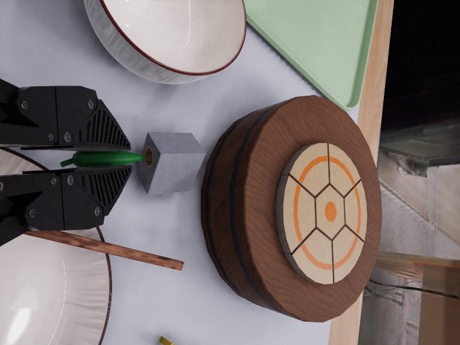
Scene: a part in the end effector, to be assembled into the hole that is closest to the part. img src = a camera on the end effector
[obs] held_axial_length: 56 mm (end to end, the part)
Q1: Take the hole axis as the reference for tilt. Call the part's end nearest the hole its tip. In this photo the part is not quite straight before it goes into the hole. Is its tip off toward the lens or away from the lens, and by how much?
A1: Away from the lens, 8°
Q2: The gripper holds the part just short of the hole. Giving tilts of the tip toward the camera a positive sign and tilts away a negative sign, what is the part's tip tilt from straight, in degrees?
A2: -8°
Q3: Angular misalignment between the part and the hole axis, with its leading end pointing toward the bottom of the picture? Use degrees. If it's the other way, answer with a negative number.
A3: 0
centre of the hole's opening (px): [148, 157]
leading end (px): [144, 157]
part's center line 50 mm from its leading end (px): [71, 159]
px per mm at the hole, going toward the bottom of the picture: 1.4
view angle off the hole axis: 66°
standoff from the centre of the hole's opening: 4 mm
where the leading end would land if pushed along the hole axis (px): [149, 157]
